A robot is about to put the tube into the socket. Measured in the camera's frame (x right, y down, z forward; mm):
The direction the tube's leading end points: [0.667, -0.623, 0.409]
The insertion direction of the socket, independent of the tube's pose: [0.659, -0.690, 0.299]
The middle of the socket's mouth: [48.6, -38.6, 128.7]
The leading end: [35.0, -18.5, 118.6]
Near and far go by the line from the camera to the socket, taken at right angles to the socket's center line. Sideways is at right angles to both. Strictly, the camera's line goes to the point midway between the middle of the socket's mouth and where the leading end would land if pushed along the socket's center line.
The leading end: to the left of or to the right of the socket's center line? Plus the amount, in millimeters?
Right, 4.3 mm

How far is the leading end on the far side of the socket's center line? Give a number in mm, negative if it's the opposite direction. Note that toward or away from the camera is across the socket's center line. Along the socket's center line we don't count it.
-2.1

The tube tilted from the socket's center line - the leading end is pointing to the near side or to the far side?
Far side
